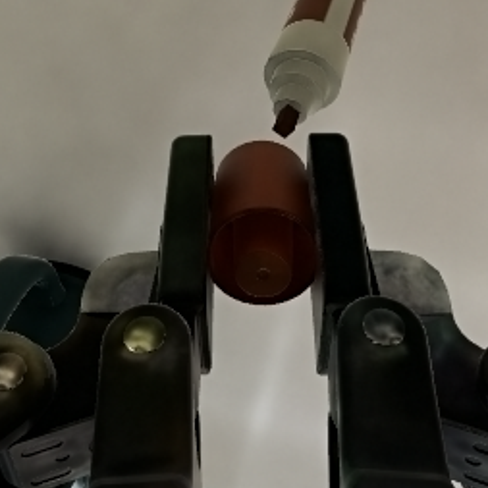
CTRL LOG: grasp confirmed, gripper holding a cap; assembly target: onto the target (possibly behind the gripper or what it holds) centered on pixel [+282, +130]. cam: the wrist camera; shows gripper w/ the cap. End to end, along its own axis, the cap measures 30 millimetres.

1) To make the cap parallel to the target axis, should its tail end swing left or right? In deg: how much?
Left, 10°

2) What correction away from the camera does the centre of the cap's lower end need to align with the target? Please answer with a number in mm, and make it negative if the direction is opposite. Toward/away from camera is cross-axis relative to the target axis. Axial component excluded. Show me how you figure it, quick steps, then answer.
Leading end at (261, 181), target at (282, 130)
Gap along the axis ≈ 15.1 mm
Pushed straight on, it lands at (280, 130)
Its miss has a component of 0.3 px farther from the camera
Scale that way ≈ 3.4 px/mm
Offset = 0.3 / 3.4 = 0.1 mm
Answer: -0.1

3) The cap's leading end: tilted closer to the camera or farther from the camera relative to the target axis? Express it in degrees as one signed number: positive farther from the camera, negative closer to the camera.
21
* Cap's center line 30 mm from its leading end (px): (263, 274)
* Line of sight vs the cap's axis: 29°
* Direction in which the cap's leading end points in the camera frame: [0.03, -0.40, 0.92]
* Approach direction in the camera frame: [0.30, -0.62, 0.72]
